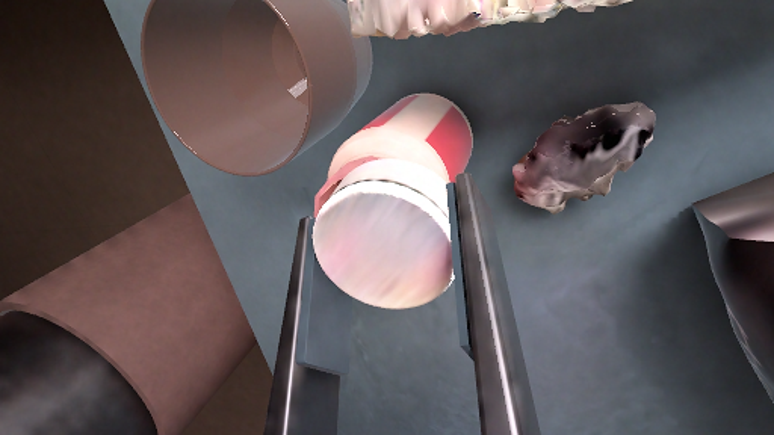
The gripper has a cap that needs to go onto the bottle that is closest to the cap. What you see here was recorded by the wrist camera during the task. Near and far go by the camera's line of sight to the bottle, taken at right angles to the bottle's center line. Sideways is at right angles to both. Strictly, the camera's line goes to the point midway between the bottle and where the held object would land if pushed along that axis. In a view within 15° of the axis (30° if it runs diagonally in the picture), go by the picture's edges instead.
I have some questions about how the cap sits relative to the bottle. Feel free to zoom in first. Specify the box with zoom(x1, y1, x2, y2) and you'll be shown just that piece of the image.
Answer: zoom(290, 20, 570, 300)
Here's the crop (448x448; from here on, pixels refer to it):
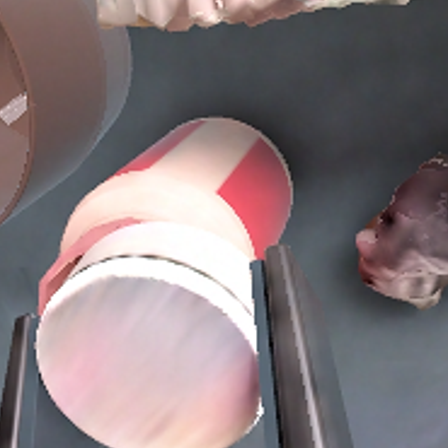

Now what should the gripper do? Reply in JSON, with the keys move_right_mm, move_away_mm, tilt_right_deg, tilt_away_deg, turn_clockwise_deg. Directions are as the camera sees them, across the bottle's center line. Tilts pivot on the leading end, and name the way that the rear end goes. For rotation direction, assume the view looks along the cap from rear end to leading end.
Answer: {"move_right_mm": -8.5, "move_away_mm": 11.2, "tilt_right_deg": -6, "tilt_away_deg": 0, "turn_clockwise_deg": 0}

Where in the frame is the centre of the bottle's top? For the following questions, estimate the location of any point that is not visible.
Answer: (114, 322)

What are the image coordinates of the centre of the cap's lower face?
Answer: (170, 317)

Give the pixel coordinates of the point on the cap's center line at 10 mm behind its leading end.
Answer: (159, 345)

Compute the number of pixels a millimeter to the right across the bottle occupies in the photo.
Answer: 4.9

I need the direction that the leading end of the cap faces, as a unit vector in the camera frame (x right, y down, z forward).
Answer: [0.23, -0.52, 0.82]

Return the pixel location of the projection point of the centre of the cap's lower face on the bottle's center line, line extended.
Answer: (108, 329)
